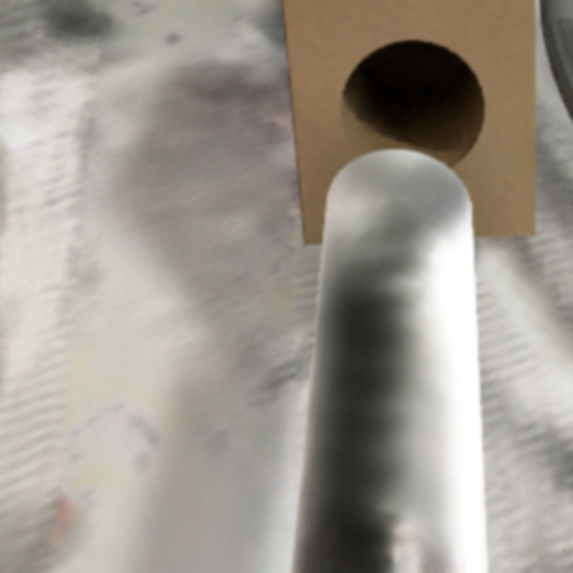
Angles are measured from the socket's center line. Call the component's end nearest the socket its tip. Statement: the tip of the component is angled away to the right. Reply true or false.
true
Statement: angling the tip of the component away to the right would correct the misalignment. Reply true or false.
false
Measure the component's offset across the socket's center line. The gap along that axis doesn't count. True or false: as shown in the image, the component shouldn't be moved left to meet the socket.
True
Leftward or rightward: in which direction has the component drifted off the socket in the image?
Leftward
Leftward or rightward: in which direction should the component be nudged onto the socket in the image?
Rightward
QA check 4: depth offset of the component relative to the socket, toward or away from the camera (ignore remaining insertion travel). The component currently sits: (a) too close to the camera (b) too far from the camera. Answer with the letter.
b
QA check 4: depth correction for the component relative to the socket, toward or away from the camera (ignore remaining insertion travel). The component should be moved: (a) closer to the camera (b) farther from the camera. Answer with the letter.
a
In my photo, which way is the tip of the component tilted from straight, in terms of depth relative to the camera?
Toward the camera
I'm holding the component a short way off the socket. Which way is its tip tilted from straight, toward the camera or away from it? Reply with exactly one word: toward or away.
toward
